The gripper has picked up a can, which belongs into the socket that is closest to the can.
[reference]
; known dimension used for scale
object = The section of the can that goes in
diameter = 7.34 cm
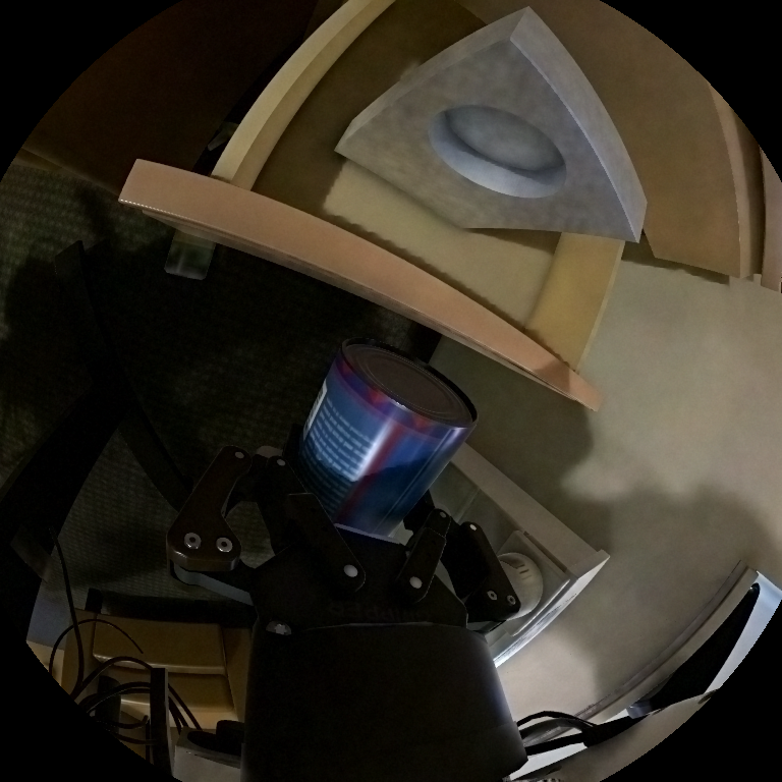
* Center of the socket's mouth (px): [495, 156]
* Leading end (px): [414, 376]
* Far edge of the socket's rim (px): [484, 186]
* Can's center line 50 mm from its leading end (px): [367, 453]
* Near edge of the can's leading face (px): [402, 403]
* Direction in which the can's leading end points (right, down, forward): [0.47, -0.81, -0.36]
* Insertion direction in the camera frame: [0.39, -0.89, -0.21]
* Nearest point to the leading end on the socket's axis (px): [401, 370]
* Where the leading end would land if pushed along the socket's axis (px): [507, 162]
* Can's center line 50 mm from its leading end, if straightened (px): [373, 464]
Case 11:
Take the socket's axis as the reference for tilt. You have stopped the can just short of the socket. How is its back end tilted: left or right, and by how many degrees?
Left, 6°
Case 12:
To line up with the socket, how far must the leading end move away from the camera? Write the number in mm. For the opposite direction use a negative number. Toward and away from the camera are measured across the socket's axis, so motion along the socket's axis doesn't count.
-1.2
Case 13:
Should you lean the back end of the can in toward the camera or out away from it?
toward
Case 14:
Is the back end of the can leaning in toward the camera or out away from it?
away
